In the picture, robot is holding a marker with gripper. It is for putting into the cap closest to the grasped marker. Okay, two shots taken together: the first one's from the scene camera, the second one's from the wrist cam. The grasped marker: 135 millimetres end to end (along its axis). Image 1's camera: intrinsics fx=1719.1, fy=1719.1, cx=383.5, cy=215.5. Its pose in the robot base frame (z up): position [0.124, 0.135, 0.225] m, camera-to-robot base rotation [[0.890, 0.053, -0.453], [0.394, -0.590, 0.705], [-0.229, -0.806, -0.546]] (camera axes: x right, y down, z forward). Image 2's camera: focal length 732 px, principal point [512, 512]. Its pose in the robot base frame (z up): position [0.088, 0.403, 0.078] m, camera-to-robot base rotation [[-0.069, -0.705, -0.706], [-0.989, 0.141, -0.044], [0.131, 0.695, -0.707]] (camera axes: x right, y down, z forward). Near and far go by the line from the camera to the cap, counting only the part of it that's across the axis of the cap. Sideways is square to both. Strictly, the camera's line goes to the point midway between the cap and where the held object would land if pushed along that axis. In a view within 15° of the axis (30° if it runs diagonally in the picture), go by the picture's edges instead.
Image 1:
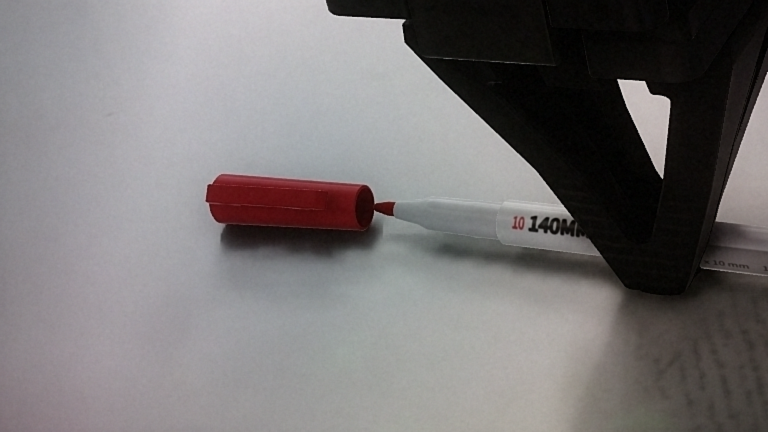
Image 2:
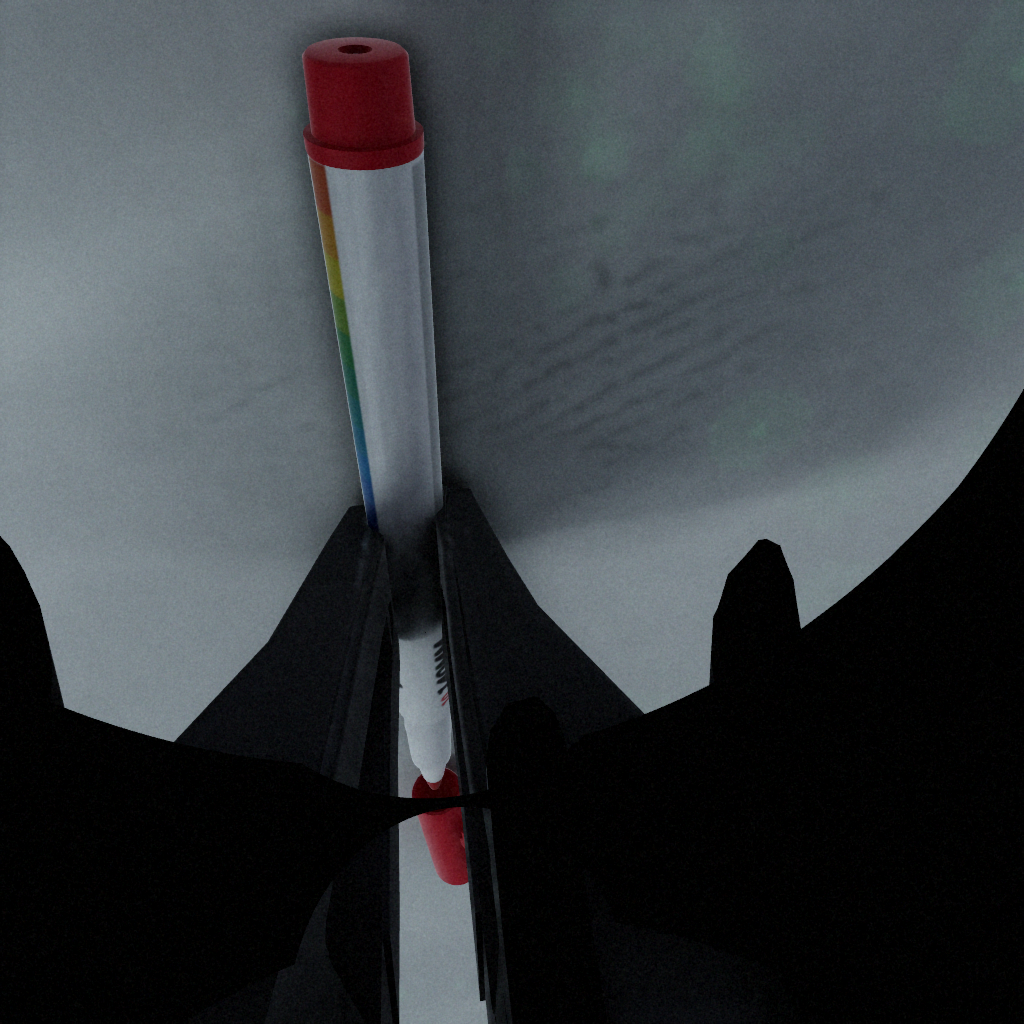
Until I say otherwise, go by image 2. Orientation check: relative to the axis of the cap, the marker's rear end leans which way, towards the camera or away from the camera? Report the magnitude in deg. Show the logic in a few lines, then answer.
If it were straight, the marker would be seen about 27° from end-on
It's seen about 25° from end-on
Its rear end leans 27 - 25 = 2° towards the camera, so its leading end points away from the camera
So: 2° towards

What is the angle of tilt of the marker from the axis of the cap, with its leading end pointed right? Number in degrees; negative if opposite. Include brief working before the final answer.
Leading end at [434, 786]
50 mm back along its center line: [419, 652]
If it were straight, that would be at [391, 650]
The difference has a component of 26.9 px right
At about 6.23 px/mm, that's 26.9 / 6.23 = 4.3 mm
Its rear end leans asin(4.3 / 50) = 5° that way, so its leading end points left
So: -5
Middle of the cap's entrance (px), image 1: [364, 207]
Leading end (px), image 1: [374, 206]
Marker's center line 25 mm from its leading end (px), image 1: [466, 217]
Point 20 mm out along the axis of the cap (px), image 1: [441, 212]
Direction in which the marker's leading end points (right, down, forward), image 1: [-0.85, -0.10, 0.52]
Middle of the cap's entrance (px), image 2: [436, 790]
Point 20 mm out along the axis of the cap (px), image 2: [422, 745]
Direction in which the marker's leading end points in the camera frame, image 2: [-0.03, 0.71, 0.71]
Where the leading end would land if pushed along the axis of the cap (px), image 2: [436, 792]
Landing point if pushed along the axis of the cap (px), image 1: [364, 206]
